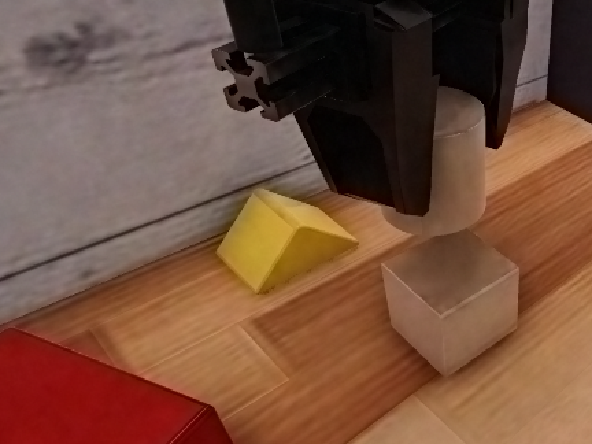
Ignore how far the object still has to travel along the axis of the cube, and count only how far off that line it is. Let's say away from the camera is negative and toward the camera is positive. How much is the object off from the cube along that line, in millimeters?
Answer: -4.7 mm
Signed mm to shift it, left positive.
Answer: -3.5 mm
